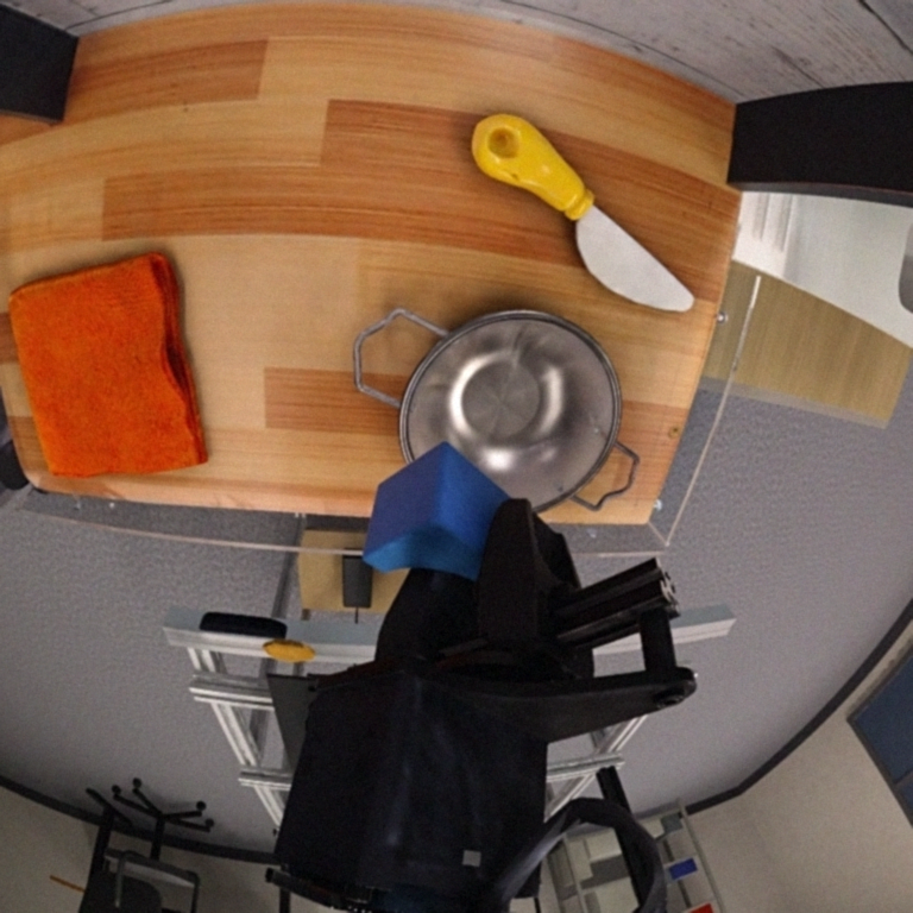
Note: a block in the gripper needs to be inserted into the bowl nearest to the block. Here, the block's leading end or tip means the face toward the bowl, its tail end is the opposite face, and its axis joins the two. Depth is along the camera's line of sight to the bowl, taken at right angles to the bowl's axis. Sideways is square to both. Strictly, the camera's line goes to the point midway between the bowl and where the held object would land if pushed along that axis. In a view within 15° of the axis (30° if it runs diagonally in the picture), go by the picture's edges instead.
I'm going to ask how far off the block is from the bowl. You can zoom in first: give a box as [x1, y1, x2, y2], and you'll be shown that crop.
[240, 210, 760, 730]
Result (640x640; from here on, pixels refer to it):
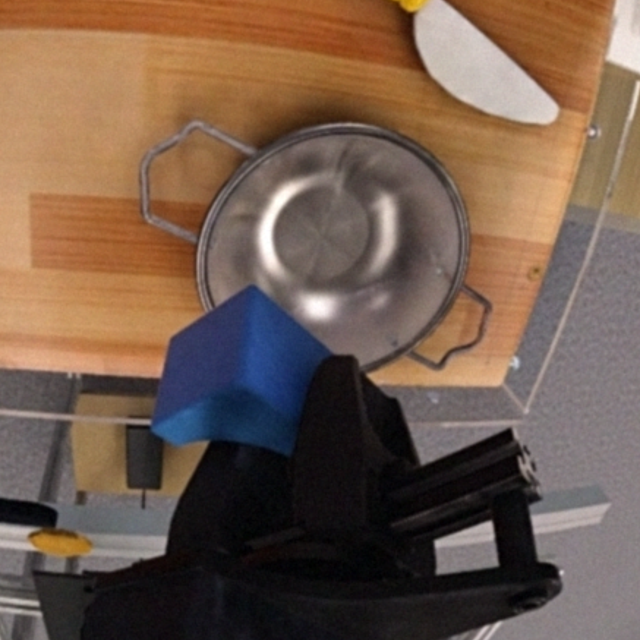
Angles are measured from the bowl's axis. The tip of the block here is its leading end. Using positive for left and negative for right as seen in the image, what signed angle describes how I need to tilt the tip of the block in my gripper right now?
15°
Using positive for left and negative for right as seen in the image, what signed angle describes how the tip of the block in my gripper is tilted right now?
-15°
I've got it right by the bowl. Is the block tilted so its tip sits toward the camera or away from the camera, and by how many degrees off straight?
Tip toward the camera, 9°
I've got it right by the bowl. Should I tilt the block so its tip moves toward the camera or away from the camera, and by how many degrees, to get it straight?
Tip away from the camera, 9°
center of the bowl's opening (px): (341, 266)
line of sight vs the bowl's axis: 29 degrees
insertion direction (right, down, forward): [-0.13, -0.47, 0.87]
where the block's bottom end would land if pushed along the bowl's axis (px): (264, 294)
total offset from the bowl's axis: 27.5 mm
